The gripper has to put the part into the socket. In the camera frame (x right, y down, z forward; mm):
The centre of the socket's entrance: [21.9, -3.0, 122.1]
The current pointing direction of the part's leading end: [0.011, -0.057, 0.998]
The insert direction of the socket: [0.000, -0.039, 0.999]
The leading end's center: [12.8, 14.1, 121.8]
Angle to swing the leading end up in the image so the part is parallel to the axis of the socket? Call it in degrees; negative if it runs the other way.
-1
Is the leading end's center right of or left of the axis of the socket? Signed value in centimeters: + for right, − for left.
-0.92
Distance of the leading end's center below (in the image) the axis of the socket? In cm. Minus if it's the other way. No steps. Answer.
1.71
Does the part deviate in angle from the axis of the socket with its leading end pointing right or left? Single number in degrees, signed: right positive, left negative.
1
